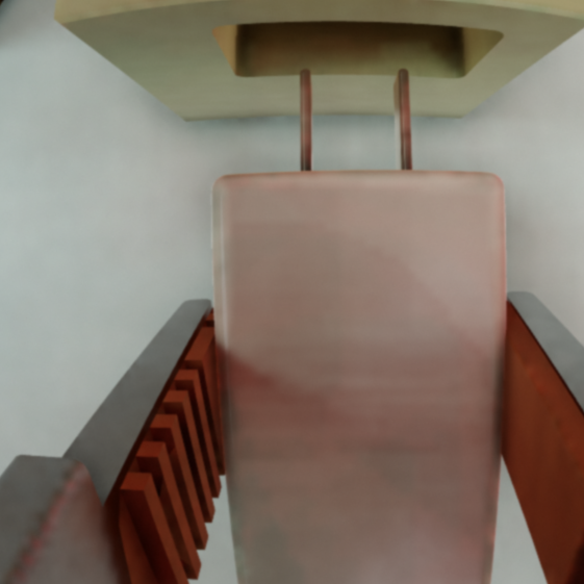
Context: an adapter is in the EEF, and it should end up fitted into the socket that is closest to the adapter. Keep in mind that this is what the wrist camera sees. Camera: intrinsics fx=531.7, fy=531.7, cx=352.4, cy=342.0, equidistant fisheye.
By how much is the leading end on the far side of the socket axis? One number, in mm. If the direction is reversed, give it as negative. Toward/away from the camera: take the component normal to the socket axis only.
0

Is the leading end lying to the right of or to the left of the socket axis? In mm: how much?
0 mm

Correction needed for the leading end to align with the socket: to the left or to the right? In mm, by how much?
0 mm

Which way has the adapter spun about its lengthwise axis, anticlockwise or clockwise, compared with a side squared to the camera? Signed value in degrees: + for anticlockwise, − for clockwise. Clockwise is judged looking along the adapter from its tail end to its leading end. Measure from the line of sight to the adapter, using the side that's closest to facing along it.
-3

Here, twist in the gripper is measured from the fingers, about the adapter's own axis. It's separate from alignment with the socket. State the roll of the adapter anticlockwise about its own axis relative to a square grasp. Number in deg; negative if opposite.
-2

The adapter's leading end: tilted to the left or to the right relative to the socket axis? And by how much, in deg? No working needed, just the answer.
1° left

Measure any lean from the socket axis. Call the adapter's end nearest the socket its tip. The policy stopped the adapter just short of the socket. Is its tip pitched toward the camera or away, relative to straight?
Its tip is pitched away from the camera.
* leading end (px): [353, 75]
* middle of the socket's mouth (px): [355, 51]
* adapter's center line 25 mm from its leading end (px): [357, 258]
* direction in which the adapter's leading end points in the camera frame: [-0.02, -0.99, -0.13]
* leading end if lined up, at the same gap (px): [355, 75]
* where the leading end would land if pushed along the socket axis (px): [353, 51]
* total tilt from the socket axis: 4°
